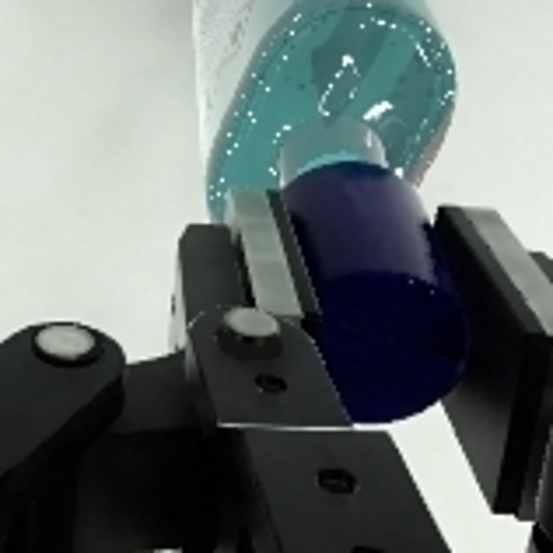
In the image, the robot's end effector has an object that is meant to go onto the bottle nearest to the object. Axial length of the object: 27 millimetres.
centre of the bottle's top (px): (329, 162)
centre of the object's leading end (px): (344, 229)
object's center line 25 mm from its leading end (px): (369, 344)
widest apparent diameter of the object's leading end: 166 px
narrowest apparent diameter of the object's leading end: 135 px
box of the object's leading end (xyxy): [262, 159, 427, 295]
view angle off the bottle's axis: 31°
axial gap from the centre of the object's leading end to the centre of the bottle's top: 15.1 mm
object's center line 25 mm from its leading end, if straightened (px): (371, 343)
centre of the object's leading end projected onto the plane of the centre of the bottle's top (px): (331, 174)
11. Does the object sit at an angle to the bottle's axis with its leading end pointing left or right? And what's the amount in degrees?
0°
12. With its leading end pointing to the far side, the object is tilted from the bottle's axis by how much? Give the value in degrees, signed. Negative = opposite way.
0
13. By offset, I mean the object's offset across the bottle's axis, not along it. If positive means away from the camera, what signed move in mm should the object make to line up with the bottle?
-2.0 mm
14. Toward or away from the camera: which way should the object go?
Toward the camera
